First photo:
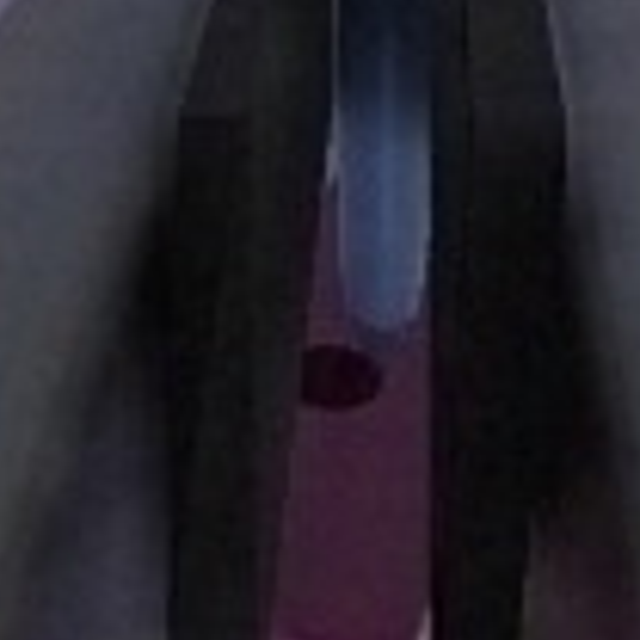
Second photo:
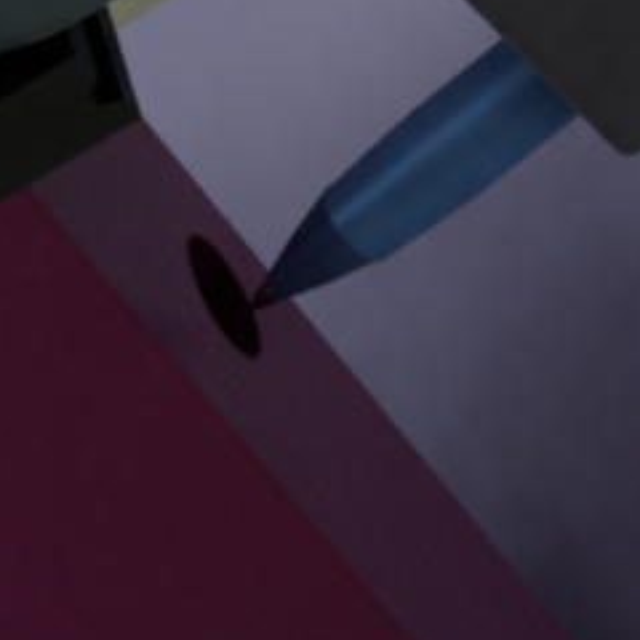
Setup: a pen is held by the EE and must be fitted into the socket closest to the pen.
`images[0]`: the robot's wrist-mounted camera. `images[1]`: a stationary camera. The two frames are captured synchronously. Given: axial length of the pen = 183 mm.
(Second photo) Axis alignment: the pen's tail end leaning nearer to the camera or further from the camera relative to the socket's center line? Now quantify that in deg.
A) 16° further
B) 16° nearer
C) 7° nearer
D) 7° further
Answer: C

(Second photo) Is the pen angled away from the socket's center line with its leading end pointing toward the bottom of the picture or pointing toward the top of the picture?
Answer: Down

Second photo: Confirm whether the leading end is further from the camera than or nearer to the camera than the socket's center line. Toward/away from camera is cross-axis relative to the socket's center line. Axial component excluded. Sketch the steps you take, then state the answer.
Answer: The second photo: leading end at [251, 308], socket at [224, 296]
The first photo: leading end at [380, 375], socket at [331, 376]
Let g be the gap along the axis, d the offset away from the second photo's camera, and s the offset downward in the second photo
s ≈ 1.5 mm
In the second photo it looks 1.1 mm out along the axis: 0.96 g + 0.28 d = 1.1
In the first photo it looks 4.0 mm across the axis (right is positive): -0.63 d + 0.77 s = 4.0
Solving: g = 2.5 mm, d = -4.5 mm
Final answer: Nearer

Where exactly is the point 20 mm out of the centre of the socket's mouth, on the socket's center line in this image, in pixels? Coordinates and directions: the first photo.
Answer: [345, 176]

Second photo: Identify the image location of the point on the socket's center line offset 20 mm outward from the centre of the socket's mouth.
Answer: [493, 152]

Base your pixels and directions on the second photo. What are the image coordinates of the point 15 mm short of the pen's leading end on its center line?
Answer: [425, 166]

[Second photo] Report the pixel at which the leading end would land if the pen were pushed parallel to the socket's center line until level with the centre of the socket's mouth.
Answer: [216, 326]

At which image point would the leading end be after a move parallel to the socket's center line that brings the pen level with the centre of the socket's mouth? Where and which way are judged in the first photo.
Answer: [378, 399]

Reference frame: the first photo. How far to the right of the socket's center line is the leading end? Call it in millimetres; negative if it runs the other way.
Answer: 4.1

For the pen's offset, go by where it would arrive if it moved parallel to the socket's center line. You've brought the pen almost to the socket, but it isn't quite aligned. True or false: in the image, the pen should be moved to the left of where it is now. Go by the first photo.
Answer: True
